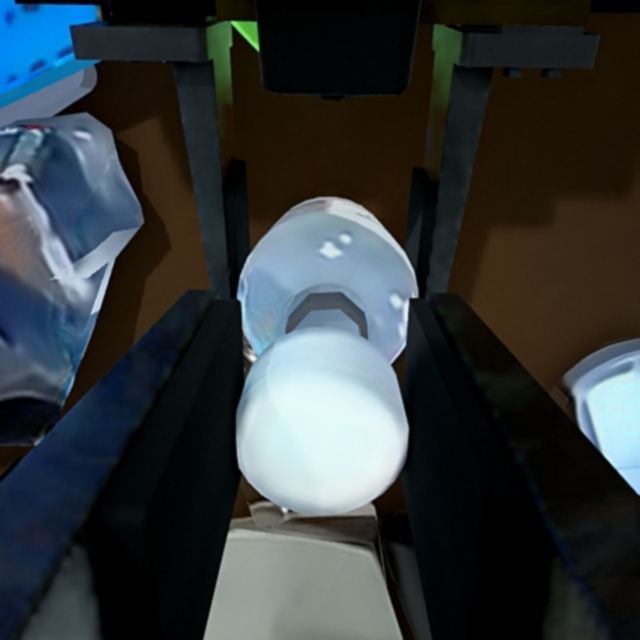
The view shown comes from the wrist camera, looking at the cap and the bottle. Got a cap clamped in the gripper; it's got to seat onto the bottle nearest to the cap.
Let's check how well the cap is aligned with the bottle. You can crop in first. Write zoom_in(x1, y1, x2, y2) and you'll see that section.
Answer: zoom_in(130, 260, 460, 590)
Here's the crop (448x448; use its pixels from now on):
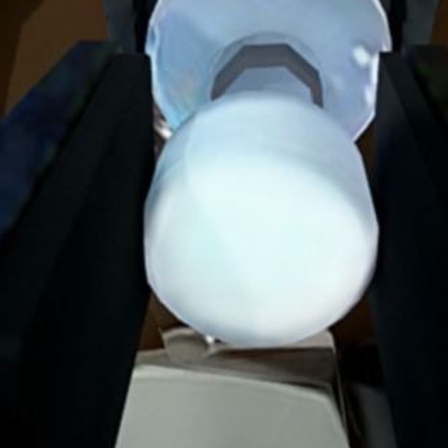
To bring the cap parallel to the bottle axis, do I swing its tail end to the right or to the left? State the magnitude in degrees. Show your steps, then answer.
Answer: Leading end at [260, 189]
10 mm back along its center line: [258, 240]
If it were straight, that would be at [259, 232]
The difference has a component of 0.9 px to the left
At about 10.9 px/mm, that's 0.9 / 10.9 = 0.1 mm
Its tail end leans asin(0.1 / 10) = 1° that way, so its leading end points to the right
=> 1° right
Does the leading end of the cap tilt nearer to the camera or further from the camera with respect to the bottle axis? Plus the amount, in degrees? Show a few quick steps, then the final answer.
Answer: If it were straight, the cap would be seen about 23° from end-on
It's seen about 28° from end-on
Its tail end leans 28 - 23 = 5° further from the camera, so its leading end points nearer to the camera
=> 5° nearer
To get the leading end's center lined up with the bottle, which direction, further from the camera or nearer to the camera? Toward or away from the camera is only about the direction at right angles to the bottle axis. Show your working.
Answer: Leading end at [260, 189], bottle at [267, 112]
Gap along the axis ≈ 32.0 mm
Pushed straight on, it lands at [262, 100]
Its miss has a component of 12.2 px nearer to the camera
Scale that way ≈ 6.65 px/mm
Offset = 12.2 / 6.65 = 1.8 mm
=> further
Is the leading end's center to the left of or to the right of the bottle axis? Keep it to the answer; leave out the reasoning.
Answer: left
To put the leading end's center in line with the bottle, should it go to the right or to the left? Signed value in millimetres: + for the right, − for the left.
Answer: 0.8
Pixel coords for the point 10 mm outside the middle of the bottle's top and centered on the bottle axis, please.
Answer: [267, 135]
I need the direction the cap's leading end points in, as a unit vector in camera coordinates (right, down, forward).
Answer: [0.02, -0.34, 0.94]
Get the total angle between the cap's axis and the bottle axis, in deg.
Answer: 5
